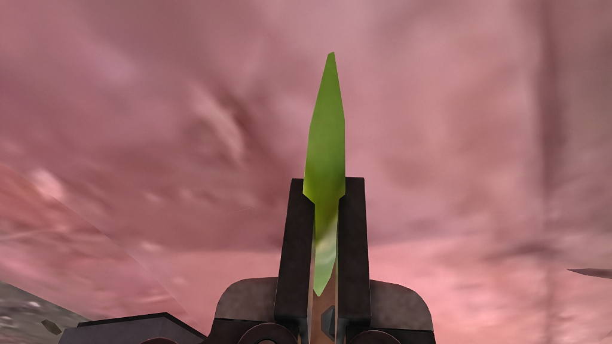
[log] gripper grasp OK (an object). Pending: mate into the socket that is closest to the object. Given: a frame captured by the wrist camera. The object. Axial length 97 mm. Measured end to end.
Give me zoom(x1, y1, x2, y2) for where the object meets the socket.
zoom(250, 224, 370, 344)
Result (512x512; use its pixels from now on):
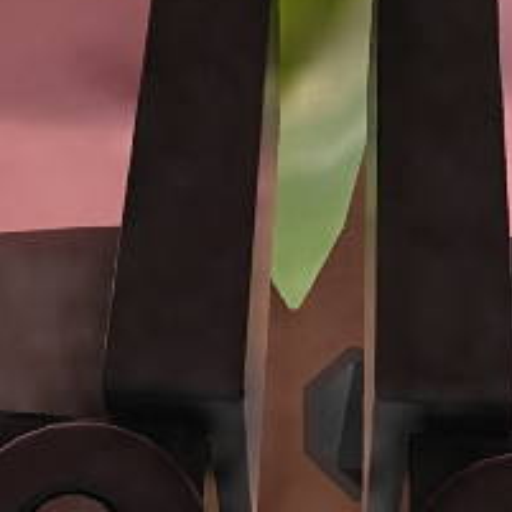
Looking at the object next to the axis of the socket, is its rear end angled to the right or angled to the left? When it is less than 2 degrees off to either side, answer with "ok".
ok
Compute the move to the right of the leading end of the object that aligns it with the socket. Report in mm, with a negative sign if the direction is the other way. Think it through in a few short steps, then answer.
Leading end at (293, 305), socket at (378, 422)
Gap along the axis ≈ 16.9 mm
Pushed straight in, it lands at (285, 382)
Its miss has a component of 98.5 px to the left
Scale that way ≈ 10.86 px/mm
Offset = 98.5 / 10.86 = 9.1 mm
Answer: +9.1
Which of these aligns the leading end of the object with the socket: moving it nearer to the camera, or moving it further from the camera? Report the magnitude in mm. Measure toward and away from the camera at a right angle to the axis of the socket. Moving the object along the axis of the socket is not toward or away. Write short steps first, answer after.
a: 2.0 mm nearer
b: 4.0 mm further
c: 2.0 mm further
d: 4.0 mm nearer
Leading end at (293, 305), socket at (378, 422)
Gap along the axis ≈ 16.9 mm
Pushed straight in, it lands at (285, 382)
Its miss has a component of 21.7 px further from the camera
Scale that way ≈ 10.71 px/mm
Offset = 21.7 / 10.71 = 2.0 mm
Answer: a
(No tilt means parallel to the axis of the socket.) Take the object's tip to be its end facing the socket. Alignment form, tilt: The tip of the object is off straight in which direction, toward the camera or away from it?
The tip is off straight by 2° toward the camera.
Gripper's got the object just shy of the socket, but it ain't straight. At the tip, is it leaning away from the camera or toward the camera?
Toward
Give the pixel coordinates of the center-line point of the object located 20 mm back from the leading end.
(298, 186)
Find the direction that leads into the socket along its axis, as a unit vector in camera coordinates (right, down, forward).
[-0.02, 0.67, 0.74]
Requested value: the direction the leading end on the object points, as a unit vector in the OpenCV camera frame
[0.00, 0.69, 0.72]
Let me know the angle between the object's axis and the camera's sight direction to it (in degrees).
26 degrees
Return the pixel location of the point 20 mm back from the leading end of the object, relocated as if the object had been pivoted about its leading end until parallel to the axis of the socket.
(304, 194)
